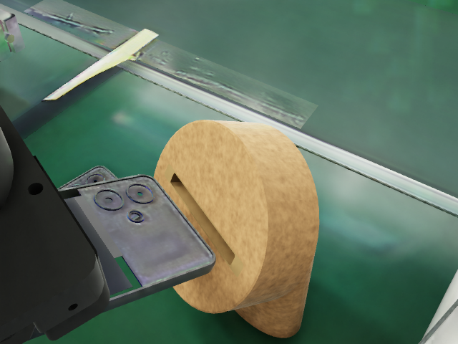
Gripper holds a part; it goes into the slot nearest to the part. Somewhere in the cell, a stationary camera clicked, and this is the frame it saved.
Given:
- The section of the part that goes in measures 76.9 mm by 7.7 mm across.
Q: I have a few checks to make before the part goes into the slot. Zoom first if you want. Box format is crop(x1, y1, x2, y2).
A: crop(80, 104, 320, 344)
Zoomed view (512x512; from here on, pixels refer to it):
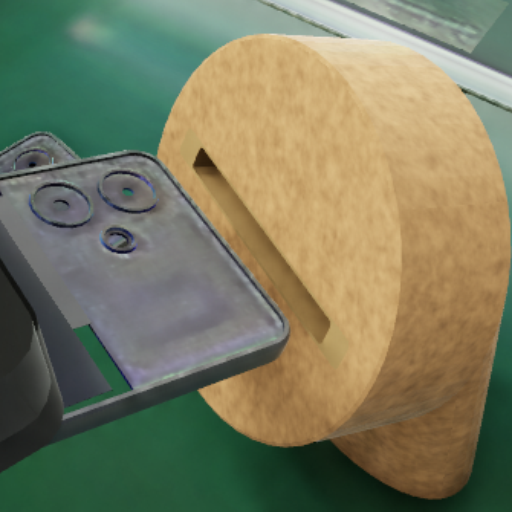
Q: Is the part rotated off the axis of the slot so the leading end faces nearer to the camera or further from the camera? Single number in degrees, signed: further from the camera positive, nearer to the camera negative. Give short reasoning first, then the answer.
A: If it were straight, the part would be seen about 55° from end-on
It's seen about 55° from end-on
Its rear end leans 55 - 55 = 0°
Final answer: 0
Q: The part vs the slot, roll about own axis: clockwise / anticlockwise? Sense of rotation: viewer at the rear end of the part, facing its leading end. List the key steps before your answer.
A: Across its leading end, its midline runs from (154, 161) to (291, 333)
Matched to the slot, that would run from (153, 165) to (293, 329)
So it's rolled about 3° clockwise
Final answer: Clockwise
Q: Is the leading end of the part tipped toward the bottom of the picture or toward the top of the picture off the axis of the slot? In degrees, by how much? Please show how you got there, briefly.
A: Leading end at (219, 243)
50 mm back along its center line: (57, 289)
If it were straight, that would be at (52, 258)
The difference has a component of 31.5 px toward the bottom of the picture
At about 4.1 px/mm, that's 31.5 / 4.1 = 7.7 mm
Its rear end leans asin(7.7 / 50) = 9° that way, so its leading end points toward the top of the picture
Final answer: 9° up
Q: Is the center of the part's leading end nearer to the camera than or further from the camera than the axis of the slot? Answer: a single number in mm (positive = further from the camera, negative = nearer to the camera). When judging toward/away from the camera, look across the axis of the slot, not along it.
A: -9.2
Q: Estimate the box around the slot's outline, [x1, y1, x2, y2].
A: [191, 145, 332, 345]
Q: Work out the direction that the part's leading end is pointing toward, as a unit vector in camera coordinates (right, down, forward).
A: [0.74, -0.17, 0.65]
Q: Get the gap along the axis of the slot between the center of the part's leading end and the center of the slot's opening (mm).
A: 19.6
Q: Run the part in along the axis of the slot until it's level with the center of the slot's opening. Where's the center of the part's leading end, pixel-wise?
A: (275, 237)
